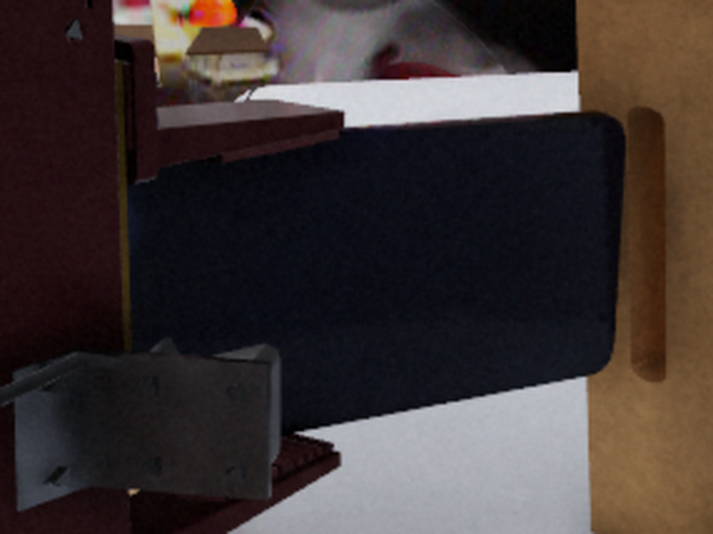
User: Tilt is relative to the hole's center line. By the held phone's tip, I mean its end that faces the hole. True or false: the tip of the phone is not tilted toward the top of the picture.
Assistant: True

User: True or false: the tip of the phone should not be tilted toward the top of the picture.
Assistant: False

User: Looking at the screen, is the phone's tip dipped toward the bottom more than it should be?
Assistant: Yes

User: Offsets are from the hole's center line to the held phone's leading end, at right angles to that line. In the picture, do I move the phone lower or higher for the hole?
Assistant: Move it lower in the picture.

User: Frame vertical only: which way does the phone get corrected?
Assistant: Toward the bottom

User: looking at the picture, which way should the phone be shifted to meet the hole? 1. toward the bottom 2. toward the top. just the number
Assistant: 1

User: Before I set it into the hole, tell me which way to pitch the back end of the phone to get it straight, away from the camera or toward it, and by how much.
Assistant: Toward the camera by 3°

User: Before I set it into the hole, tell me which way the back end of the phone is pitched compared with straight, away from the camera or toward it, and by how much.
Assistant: Away from the camera by 3°

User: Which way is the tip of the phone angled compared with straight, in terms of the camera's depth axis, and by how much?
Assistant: Toward the camera, 3°
